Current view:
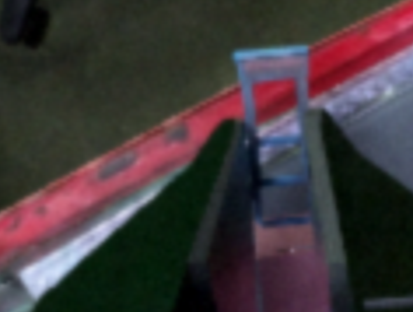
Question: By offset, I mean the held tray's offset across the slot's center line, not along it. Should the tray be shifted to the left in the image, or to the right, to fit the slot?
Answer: It should be shifted to the right.
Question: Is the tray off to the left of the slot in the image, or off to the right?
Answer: It's off to the left.
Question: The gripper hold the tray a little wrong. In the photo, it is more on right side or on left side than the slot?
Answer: Left side
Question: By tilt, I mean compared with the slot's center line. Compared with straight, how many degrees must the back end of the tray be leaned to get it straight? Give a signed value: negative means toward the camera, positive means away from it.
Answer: +9°
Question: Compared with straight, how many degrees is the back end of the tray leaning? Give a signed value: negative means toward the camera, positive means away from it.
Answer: -9°
